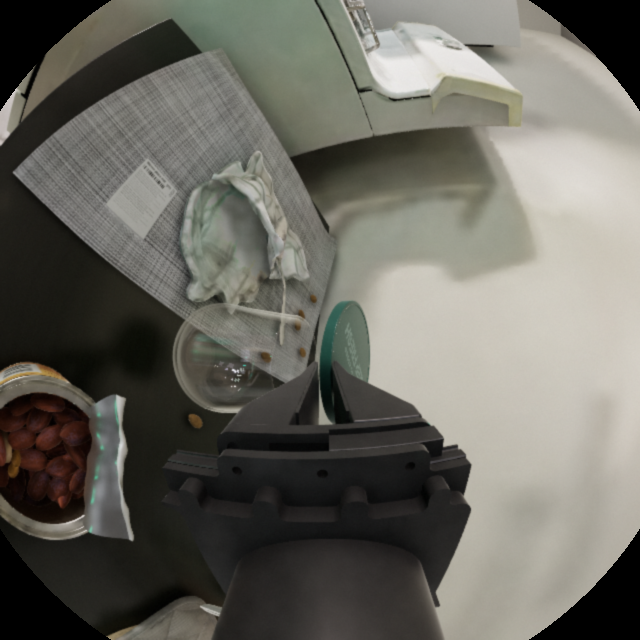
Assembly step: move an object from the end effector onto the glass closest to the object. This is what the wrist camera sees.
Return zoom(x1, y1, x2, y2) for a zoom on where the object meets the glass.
zoom(230, 280, 440, 490)
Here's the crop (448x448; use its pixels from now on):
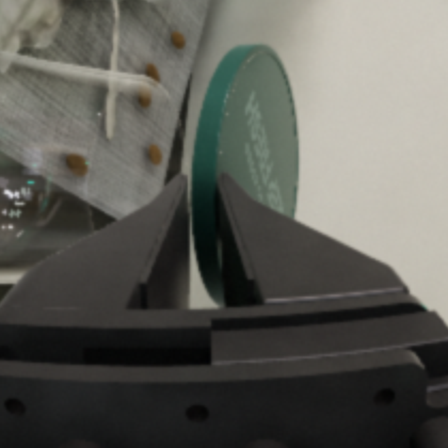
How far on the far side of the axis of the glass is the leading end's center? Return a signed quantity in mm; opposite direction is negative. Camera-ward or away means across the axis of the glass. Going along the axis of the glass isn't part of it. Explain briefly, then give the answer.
Leading end at (246, 178), glass at (145, 181)
Gap along the axis ≈ 31.4 mm
Pushed straight on, it lands at (161, 174)
Its miss has a component of 15.6 px further from the camera
Scale that way ≈ 1.36 px/mm
Offset = 15.6 / 1.36 = 11.5 mm
Answer: 11.5
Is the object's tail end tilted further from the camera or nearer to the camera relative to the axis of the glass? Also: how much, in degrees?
Nearer, 1 degree
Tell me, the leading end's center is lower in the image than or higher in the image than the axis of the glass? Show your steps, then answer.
Leading end at (246, 178), glass at (145, 181)
Gap along the axis ≈ 31.4 mm
Pushed straight on, it lands at (161, 174)
Its miss has a component of 7.5 px toward the top of the picture
Scale that way ≈ 2.91 px/mm
Offset = 7.5 / 2.91 = 2.6 mm
Answer: Higher
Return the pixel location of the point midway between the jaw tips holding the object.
(205, 195)
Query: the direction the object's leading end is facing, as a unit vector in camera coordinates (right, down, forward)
[-0.91, 0.01, 0.42]
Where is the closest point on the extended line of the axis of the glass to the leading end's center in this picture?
(234, 185)
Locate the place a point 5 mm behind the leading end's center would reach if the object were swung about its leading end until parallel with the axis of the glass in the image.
(260, 178)
